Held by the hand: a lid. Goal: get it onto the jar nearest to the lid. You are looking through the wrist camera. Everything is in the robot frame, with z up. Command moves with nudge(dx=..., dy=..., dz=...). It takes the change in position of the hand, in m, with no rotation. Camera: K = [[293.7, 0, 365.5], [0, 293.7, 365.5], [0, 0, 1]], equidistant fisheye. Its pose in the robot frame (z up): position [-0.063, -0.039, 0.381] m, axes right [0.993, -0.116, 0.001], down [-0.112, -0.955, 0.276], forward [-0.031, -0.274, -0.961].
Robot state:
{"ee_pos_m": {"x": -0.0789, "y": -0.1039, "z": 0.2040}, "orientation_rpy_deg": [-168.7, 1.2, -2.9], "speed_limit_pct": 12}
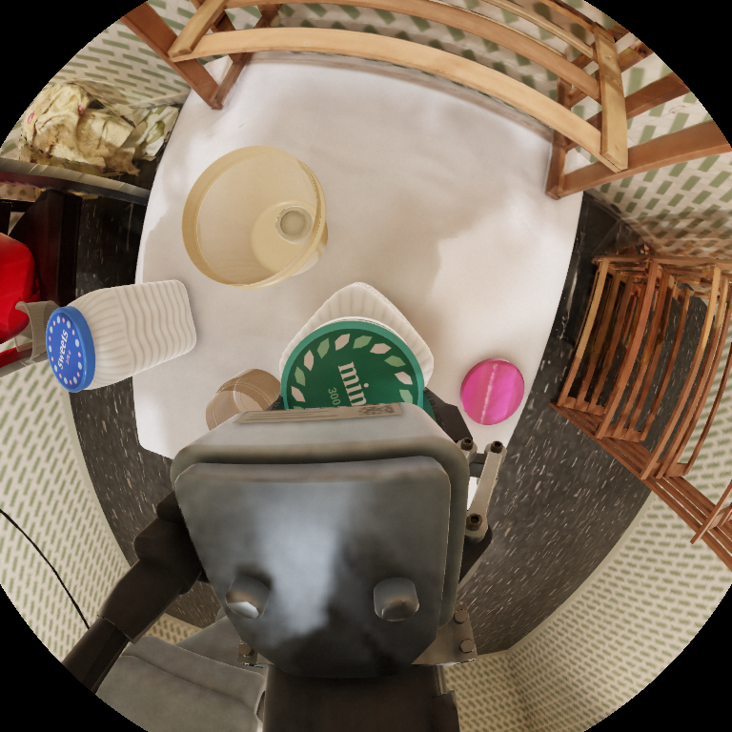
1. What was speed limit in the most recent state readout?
12%
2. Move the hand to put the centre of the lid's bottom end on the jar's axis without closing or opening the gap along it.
nudge(dx=0.0005, dy=0.0011, dz=0.0000)
